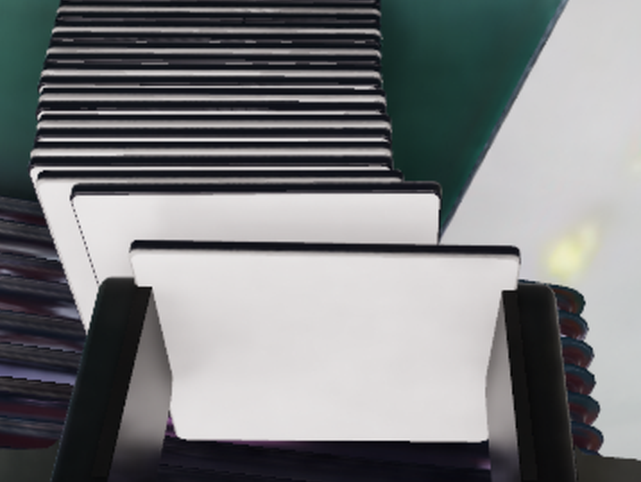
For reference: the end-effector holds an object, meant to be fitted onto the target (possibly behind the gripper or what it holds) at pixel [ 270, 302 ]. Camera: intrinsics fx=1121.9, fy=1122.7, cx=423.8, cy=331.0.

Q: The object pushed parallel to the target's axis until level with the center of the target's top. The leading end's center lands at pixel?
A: (332, 295)
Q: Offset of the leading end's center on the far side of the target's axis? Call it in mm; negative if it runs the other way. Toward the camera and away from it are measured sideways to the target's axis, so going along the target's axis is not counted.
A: -2.4
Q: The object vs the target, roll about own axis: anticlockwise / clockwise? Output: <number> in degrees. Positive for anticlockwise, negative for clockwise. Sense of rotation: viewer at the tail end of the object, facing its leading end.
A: -1
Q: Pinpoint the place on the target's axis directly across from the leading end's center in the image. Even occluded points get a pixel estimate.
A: (267, 353)
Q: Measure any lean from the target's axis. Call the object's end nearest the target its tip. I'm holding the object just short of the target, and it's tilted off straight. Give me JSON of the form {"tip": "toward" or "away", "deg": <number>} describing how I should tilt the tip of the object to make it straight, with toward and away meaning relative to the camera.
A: {"tip": "away", "deg": 2}
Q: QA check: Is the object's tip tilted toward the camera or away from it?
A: The tip is tilted 2° toward the camera.
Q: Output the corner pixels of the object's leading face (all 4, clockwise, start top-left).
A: (128, 237), (521, 243), (487, 429), (178, 427)
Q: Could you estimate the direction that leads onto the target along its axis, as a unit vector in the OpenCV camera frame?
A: [-0.03, -0.80, 0.60]
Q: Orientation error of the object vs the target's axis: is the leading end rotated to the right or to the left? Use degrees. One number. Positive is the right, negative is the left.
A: 1
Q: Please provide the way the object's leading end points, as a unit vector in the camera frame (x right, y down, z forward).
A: [-0.02, -0.82, 0.58]
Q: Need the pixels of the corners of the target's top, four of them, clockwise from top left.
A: (64, 192), (444, 191), (432, 389), (130, 392)
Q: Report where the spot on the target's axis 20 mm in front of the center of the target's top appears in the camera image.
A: (263, 420)
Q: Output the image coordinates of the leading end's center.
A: (330, 345)
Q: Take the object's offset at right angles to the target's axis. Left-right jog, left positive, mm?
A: 8.7 mm
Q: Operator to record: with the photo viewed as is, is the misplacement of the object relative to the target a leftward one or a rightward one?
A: Rightward
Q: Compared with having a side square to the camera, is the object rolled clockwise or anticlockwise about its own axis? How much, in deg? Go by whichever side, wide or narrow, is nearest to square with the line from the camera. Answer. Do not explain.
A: Anticlockwise, 3°
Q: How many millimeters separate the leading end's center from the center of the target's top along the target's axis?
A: 8.9 mm
